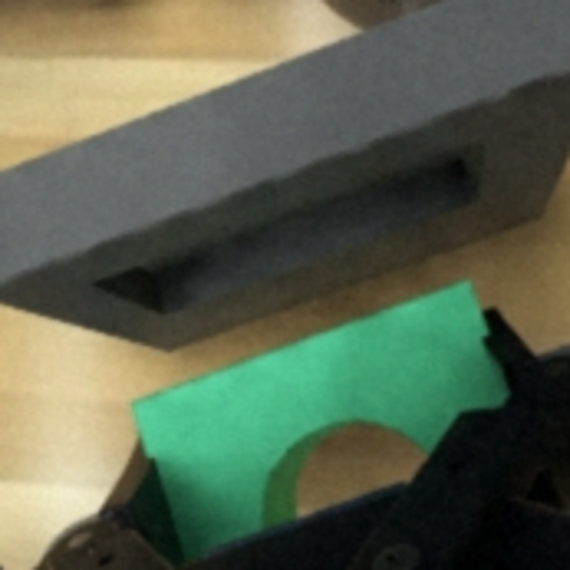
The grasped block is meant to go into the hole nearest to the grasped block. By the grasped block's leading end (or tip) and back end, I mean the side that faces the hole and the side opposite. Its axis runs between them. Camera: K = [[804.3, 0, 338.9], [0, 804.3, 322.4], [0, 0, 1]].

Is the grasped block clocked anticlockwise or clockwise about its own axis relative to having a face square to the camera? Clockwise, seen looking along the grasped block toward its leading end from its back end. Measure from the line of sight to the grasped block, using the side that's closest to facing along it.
Anticlockwise
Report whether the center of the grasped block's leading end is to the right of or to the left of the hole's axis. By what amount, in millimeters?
Left, 6.0 mm
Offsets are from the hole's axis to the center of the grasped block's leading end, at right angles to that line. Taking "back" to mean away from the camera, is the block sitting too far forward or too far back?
too far back
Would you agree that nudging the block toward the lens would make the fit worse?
No
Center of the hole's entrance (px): (303, 238)
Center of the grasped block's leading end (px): (310, 348)
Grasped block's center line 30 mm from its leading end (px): (355, 478)
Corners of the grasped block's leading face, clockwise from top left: (128, 402), (469, 277), (465, 303), (185, 404)
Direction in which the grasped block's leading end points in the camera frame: [-0.33, -0.93, 0.15]
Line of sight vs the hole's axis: 73.9°
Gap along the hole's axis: 20.3 mm
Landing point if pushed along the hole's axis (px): (282, 264)
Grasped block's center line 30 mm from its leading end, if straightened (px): (354, 478)
